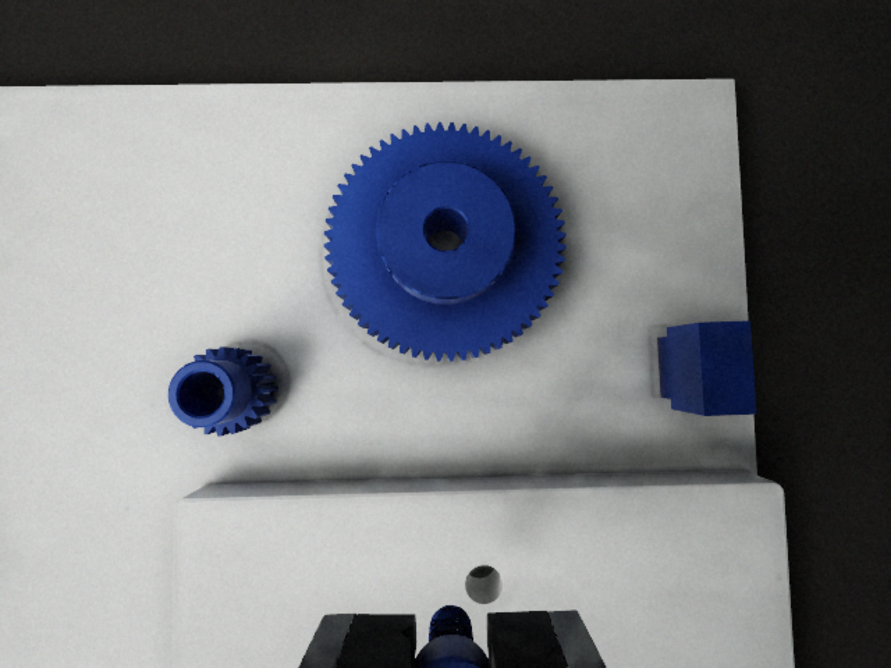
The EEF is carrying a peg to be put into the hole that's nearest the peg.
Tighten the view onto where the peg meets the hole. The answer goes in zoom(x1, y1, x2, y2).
zoom(340, 468, 540, 668)
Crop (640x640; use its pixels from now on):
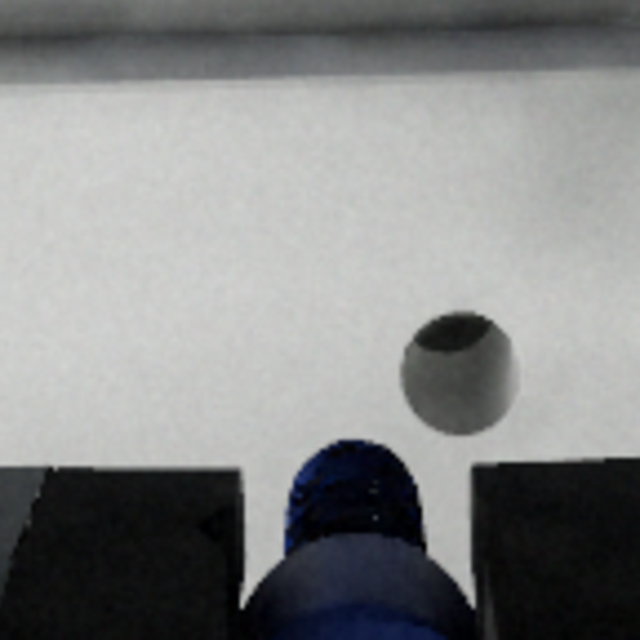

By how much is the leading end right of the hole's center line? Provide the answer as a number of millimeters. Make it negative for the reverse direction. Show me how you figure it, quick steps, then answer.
Leading end at [353, 507], hole at [461, 374]
Gap along the axis ≈ 22.8 mm
Pushed straight in, it lands at [345, 348]
Its miss has a component of 111.9 px left
Scale that way ≈ 13.12 px/mm
Offset = 111.9 / 13.12 = 8.5 mm
Answer: -8.5

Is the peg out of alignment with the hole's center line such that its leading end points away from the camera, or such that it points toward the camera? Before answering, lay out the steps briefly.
If it were straight, the peg would be seen about 27° from end-on
It's seen about 20° from end-on
Its rear end leans 27 - 20 = 7° toward the camera, so its leading end points away from the camera
Answer: away

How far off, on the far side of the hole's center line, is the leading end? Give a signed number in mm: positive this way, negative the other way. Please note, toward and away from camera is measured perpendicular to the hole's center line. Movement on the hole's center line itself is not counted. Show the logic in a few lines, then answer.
Leading end at [353, 507], hole at [461, 374]
Gap along the axis ≈ 22.8 mm
Pushed straight in, it lands at [345, 348]
Its miss has a component of 43.1 px toward the camera
Scale that way ≈ 13.46 px/mm
Offset = 43.1 / 13.46 = 3.2 mm
Answer: -3.2

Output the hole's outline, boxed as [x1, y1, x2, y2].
[402, 314, 520, 434]

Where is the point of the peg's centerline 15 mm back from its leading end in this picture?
[356, 621]

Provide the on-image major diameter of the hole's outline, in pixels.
122 px

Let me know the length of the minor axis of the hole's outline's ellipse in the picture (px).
117 px

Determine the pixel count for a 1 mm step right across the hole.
13.1

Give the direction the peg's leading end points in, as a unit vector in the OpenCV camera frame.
[0.00, 0.19, 0.98]

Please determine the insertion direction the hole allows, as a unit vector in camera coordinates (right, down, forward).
[-0.02, 0.06, 1.00]

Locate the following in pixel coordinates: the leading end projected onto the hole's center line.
[497, 540]
